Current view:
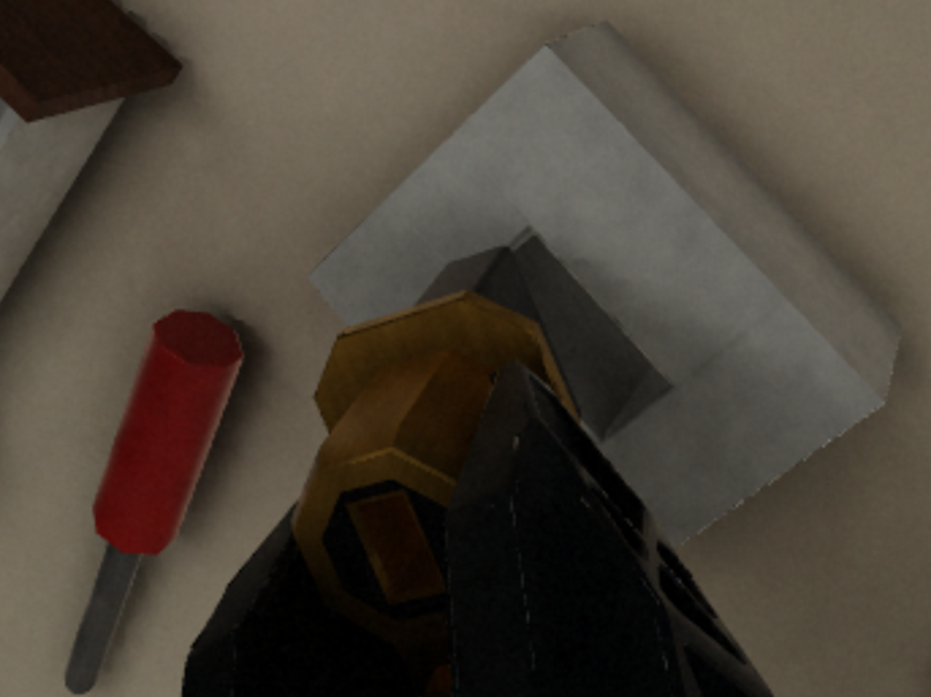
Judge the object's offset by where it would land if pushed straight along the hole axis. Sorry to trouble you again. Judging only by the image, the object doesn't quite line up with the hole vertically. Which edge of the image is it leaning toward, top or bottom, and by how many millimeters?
Top, 4.9 mm

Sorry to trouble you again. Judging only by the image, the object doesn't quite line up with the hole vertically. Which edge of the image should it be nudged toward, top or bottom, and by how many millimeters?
Bottom, 4.9 mm

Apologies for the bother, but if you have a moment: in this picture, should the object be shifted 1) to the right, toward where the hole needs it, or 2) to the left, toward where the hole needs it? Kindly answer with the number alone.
1

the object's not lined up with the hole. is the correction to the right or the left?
to the right

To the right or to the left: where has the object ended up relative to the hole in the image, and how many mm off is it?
To the left, 1.9 mm

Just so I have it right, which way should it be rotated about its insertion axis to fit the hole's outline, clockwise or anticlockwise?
Anticlockwise

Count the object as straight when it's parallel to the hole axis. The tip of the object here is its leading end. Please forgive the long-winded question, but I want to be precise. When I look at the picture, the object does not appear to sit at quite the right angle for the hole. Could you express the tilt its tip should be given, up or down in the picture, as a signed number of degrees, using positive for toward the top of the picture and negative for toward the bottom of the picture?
-2°

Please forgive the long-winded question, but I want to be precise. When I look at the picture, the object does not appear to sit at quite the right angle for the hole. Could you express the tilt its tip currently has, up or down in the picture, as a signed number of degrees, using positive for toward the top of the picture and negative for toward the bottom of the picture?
+2°

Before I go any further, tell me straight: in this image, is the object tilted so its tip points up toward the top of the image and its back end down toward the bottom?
Yes

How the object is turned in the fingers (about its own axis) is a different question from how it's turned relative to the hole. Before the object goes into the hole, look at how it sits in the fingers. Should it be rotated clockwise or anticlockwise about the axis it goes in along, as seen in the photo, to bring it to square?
It should be rotated anticlockwise.

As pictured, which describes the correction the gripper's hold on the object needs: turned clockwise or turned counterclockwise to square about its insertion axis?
It needs to be turned counterclockwise.

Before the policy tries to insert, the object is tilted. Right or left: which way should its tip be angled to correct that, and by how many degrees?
Right, 7 degrees

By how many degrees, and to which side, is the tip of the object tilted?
7° to the left

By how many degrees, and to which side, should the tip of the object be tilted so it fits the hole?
7° to the right
